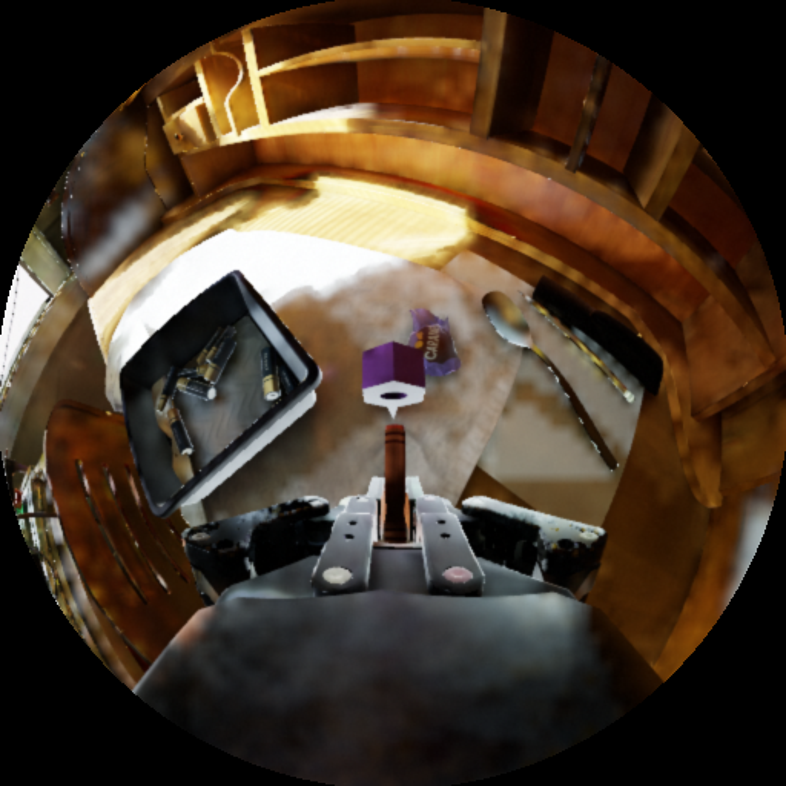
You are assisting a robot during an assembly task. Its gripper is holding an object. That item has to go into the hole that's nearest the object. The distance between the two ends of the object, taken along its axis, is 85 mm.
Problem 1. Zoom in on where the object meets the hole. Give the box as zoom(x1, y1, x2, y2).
zoom(300, 380, 460, 540)
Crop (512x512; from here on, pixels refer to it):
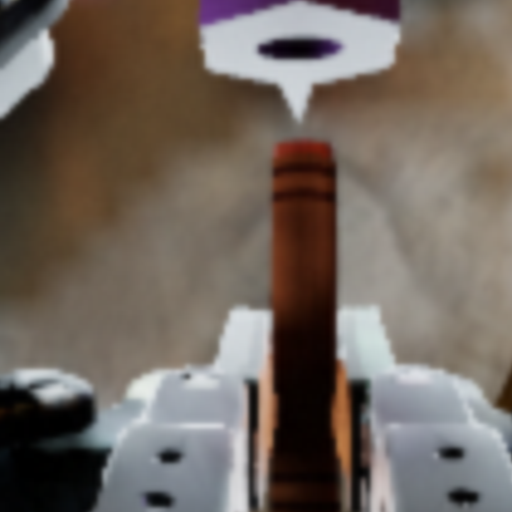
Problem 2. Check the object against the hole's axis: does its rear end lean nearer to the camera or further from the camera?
nearer
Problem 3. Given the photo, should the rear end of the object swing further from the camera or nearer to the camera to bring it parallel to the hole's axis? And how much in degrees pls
4 degrees further
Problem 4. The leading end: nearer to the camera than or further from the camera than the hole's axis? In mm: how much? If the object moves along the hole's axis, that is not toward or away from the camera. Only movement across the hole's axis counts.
Unclear from this view: somewhere between 0.0 mm and 11.0 mm further. A closer look or another angle would help.
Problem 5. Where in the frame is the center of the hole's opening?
(300, 48)
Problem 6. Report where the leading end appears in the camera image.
(303, 145)
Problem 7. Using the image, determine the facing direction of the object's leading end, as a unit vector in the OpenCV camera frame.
[0.00, -0.89, 0.46]
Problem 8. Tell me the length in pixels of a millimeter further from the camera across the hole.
2.0
